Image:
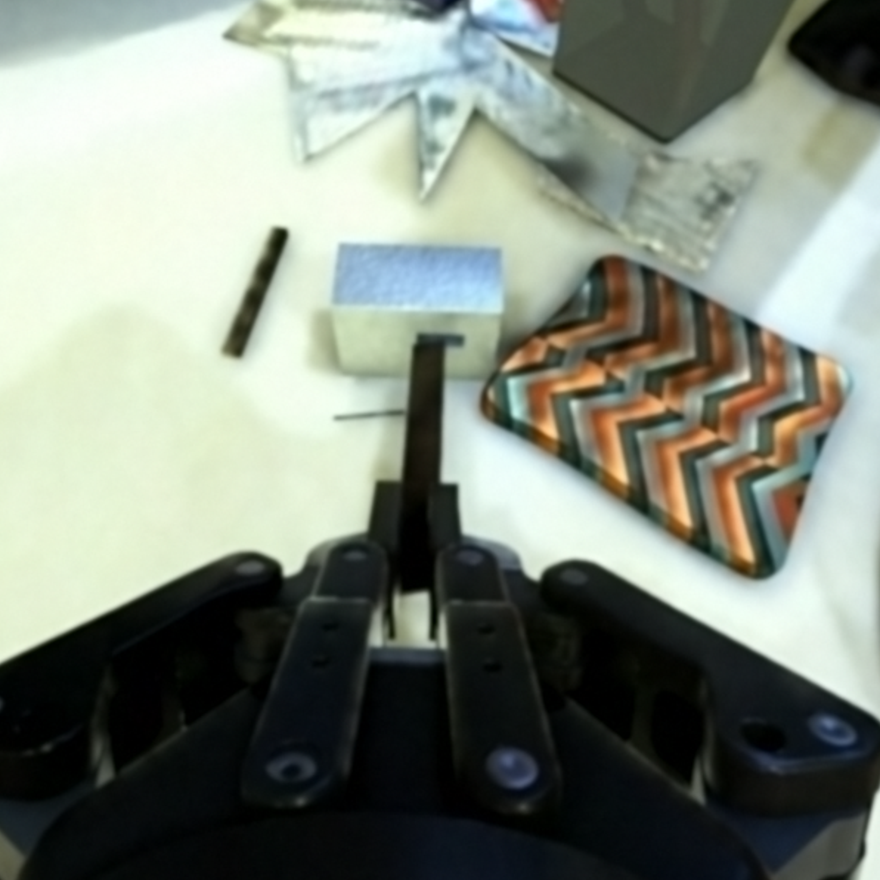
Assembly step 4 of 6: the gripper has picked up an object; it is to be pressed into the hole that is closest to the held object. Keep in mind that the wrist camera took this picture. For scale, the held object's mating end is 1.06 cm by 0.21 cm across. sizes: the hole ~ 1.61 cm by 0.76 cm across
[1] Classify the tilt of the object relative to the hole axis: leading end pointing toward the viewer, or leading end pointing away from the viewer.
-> away

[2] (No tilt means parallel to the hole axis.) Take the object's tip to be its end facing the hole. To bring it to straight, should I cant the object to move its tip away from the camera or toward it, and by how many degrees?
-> Tip toward the camera, 11°

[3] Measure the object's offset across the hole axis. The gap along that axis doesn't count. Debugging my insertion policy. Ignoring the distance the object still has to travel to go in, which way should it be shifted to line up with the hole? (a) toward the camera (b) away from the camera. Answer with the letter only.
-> b

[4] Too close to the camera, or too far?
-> Too close.

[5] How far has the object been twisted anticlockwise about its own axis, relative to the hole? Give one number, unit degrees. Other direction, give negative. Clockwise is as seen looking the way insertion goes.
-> 11

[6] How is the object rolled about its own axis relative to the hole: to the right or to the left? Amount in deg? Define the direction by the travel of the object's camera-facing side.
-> 11° left

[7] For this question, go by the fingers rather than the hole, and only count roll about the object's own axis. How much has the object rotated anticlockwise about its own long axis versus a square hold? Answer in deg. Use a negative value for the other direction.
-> 11

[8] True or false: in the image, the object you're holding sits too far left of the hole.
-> True

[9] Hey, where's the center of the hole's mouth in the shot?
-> (440, 340)

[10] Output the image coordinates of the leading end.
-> (429, 343)

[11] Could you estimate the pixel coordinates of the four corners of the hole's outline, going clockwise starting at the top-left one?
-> (415, 333), (465, 334), (464, 347), (415, 345)

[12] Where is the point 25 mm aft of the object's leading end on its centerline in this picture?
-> (426, 403)

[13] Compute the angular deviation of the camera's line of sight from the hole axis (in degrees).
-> 56

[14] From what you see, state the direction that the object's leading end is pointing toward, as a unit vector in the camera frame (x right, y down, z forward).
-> [0.04, -0.75, 0.66]

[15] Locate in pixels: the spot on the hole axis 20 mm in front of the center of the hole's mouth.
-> (438, 392)

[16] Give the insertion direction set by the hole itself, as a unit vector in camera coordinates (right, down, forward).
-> [0.04, -0.86, 0.51]

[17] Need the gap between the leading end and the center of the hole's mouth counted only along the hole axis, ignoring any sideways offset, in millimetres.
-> 4.9

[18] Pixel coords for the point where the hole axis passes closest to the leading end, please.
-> (439, 352)

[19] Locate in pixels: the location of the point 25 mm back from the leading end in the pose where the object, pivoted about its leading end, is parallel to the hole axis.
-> (426, 412)

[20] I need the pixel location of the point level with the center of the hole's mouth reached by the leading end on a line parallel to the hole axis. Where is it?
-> (429, 331)
